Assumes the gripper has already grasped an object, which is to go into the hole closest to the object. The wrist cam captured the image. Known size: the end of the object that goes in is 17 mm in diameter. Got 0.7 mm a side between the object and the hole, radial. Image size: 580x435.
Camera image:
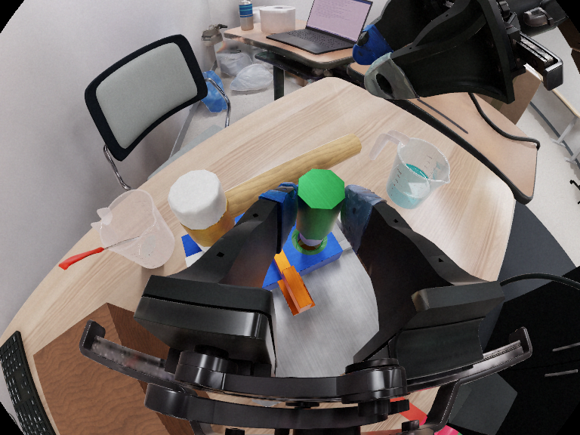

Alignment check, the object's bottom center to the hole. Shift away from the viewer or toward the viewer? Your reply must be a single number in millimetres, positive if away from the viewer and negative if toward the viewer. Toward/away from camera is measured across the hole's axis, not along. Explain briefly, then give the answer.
Bottom at x=311, y=236, hole at x=309, y=238
Gap along the axis ≈ 9.8 mm
Pushed straight in, it lands at x=310, y=242
Its miss has a component of 3.8 px toward the viewer
Scale that way ≈ 1.21 px/mm
Offset = 3.8 / 1.21 = 3.1 mm
Final answer: +3.1

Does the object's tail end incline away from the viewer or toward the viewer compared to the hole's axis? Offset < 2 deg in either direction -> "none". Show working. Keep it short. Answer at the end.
If it were straight, the object would be seen about 27° from end-on
It's seen about 21° from end-on
Its tail end leans 27 - 21 = 6° toward the viewer, so its bottom points away from the viewer
Final answer: Toward

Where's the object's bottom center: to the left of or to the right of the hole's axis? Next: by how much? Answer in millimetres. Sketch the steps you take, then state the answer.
Bottom at x=311, y=236, hole at x=309, y=238
Gap along the axis ≈ 9.8 mm
Pushed straight in, it lands at x=310, y=242
Its miss has a component of 1.5 px to the right
Scale that way ≈ 1.34 px/mm
Offset = 1.5 / 1.34 = 1.1 mm
Final answer: 1.1 mm right

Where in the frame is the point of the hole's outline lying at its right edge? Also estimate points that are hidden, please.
x=322, y=240

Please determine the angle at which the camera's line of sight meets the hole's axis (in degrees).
26

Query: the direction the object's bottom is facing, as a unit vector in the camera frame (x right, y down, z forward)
[0.01, 0.43, 0.90]

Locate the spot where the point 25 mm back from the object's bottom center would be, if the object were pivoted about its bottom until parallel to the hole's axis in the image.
x=314, y=218
